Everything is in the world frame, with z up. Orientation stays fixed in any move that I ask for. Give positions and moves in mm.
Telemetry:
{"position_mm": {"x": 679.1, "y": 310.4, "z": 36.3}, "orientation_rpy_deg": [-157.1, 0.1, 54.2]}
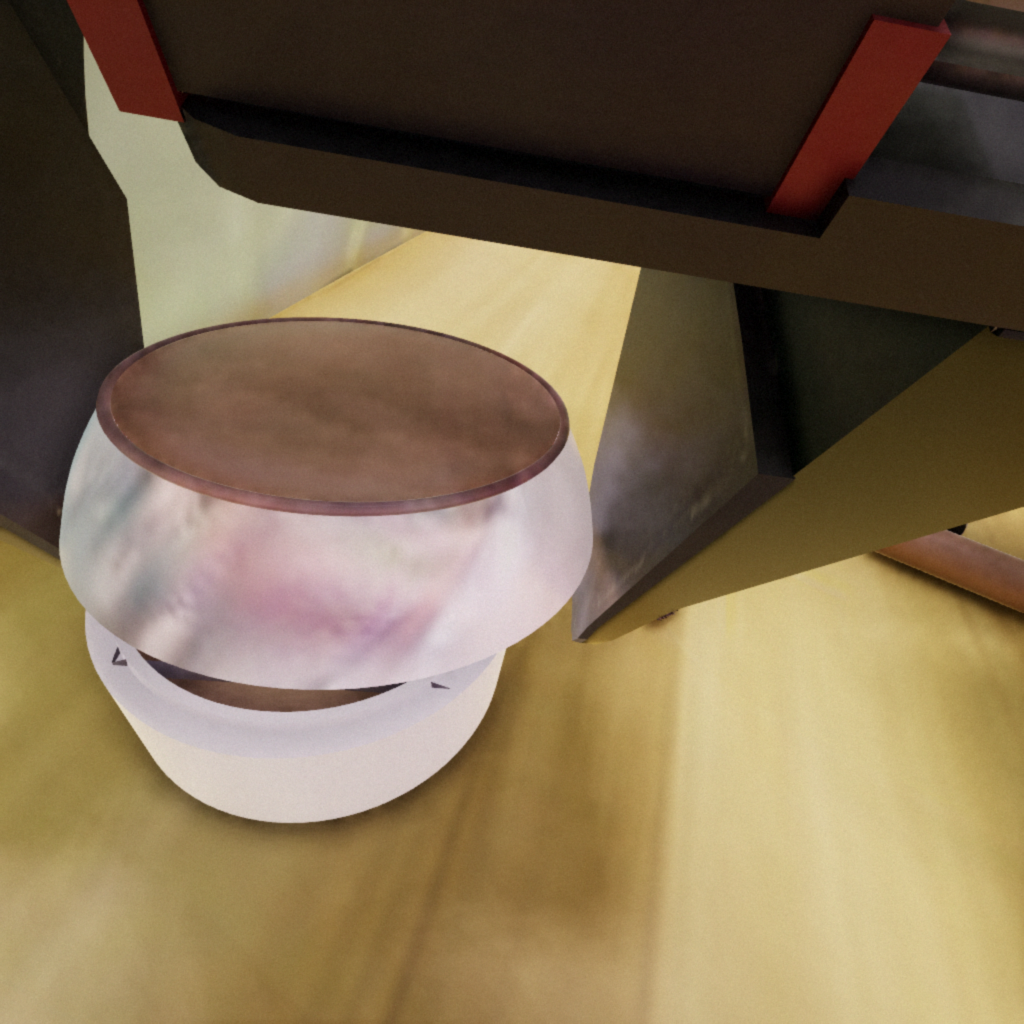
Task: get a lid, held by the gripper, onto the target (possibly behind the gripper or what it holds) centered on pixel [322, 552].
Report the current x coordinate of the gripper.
679.1 mm
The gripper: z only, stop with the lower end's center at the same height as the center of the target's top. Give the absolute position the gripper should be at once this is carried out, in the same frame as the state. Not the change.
{"x": 679.1, "y": 310.4, "z": 16.0}
